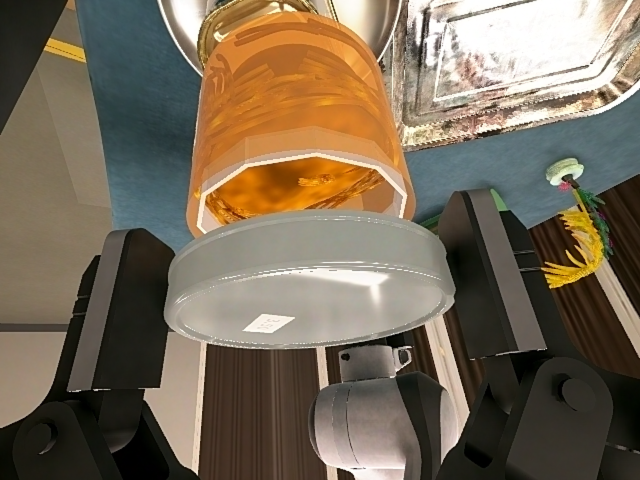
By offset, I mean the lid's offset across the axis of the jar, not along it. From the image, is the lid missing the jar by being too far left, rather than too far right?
No
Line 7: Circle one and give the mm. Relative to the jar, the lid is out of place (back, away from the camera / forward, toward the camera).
Forward, toward the camera, 5.7 mm
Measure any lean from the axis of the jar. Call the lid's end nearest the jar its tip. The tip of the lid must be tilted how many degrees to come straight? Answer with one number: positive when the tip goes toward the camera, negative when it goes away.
+2°
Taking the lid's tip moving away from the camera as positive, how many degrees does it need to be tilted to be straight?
-2°
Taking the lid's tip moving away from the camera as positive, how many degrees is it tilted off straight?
2°
